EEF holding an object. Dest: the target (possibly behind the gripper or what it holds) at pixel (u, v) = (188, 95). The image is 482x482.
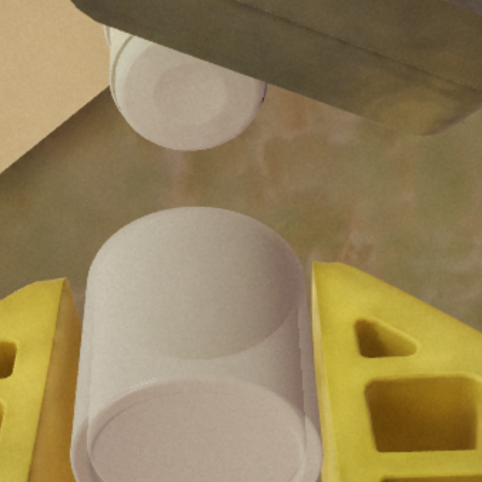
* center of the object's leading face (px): x=196, y=288
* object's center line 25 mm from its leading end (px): x=196, y=455
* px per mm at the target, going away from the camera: 6.1
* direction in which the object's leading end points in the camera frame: [0.01, -0.69, 0.72]
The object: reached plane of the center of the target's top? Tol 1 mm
no
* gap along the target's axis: 38 mm
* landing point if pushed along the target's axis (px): x=197, y=105
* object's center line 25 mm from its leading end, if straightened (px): x=195, y=453
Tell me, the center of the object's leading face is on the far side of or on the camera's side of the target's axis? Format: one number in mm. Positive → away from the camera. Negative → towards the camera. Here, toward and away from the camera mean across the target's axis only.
2
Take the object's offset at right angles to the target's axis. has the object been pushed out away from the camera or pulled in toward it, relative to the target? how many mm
pushed out away from the camera, 2 mm
